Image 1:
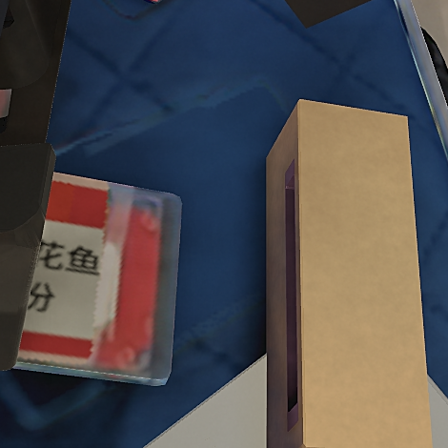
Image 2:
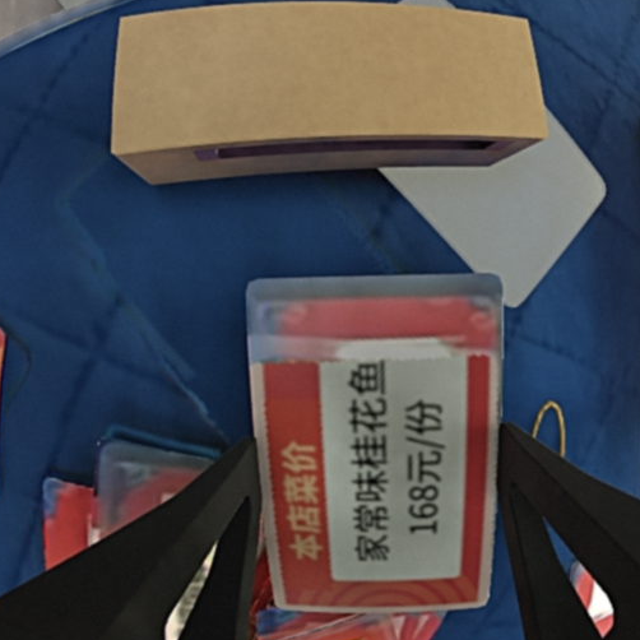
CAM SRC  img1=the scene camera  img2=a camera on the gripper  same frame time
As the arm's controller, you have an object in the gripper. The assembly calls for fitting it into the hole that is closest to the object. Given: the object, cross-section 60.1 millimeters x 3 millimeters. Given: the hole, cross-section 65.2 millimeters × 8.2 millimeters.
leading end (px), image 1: (175, 284)
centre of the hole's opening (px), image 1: (291, 287)
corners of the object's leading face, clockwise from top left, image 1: (182, 196), (170, 378), (168, 385), (180, 203)
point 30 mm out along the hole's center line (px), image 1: (177, 276)
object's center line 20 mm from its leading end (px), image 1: (96, 272)
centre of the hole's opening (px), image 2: (361, 145)
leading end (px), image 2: (373, 275)
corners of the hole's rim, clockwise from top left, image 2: (215, 149), (497, 141), (483, 149), (219, 158)
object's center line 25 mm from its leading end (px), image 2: (375, 382)
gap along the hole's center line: 29.8 mm
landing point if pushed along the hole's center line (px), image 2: (362, 149)
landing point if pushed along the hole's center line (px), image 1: (287, 295)

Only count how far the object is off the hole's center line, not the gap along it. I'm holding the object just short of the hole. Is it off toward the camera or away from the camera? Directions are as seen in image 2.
It's off away from the camera.

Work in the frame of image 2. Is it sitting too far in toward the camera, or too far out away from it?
Too far out away from it

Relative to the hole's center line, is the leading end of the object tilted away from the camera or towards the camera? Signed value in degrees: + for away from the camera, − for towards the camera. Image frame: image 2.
1

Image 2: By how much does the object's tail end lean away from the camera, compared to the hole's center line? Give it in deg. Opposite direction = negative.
-1

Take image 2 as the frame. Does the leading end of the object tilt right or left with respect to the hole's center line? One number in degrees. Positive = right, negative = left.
4

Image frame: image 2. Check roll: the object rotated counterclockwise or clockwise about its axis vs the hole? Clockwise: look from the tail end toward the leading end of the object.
counterclockwise

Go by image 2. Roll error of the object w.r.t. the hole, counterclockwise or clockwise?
counterclockwise
